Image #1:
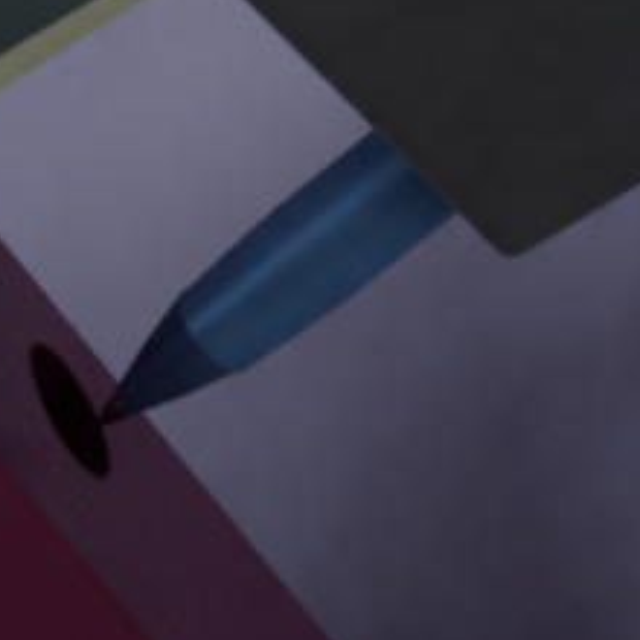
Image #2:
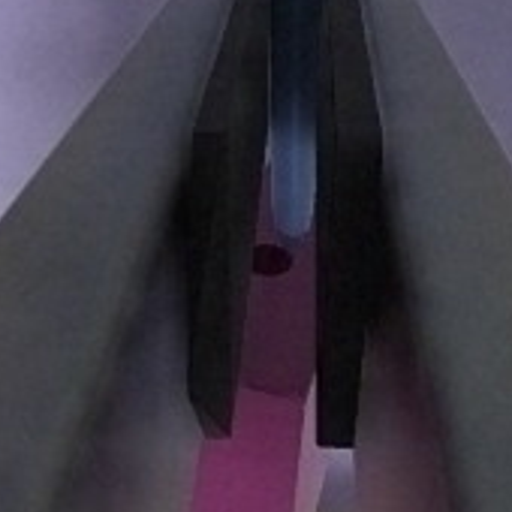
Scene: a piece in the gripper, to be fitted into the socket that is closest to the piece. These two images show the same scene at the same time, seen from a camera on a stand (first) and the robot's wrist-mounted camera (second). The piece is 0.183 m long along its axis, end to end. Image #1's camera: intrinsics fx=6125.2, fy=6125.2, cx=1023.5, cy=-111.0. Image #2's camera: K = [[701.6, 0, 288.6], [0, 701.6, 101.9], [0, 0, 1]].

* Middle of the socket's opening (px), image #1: [70, 410]
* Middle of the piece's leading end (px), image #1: [99, 423]
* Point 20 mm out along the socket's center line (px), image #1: [363, 253]
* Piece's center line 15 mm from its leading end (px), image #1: [289, 269]
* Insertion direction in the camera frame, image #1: [-0.88, 0.47, 0.11]
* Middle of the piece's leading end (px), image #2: [291, 259]
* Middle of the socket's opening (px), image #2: [267, 259]
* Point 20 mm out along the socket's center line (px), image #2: [274, 161]
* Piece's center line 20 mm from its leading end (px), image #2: [291, 173]
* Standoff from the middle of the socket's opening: 3 mm
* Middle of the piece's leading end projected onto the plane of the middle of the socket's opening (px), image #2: [290, 271]
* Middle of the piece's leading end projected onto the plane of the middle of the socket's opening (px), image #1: [62, 443]

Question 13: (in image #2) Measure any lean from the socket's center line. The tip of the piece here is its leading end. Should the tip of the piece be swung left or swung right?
It should be swung left.

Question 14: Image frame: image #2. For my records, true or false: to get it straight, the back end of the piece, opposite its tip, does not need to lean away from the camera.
False

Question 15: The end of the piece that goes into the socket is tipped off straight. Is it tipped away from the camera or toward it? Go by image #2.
away

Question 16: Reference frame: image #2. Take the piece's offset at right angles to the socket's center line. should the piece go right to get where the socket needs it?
no

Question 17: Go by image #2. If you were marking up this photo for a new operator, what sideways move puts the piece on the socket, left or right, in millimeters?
Left, 4 mm

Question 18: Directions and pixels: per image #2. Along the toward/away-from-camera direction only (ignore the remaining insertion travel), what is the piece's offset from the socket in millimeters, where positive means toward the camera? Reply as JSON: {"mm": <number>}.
{"mm": 3}

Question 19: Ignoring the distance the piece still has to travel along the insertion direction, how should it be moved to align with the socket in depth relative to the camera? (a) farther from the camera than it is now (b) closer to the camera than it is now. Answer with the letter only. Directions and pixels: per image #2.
a

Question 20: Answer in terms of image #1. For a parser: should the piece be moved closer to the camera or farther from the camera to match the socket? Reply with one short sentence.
It should be moved farther from the camera.

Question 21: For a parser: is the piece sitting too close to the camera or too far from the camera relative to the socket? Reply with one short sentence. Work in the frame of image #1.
It is too close to the camera.

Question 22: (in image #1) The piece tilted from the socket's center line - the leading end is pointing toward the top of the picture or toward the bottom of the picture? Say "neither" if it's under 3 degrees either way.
Down
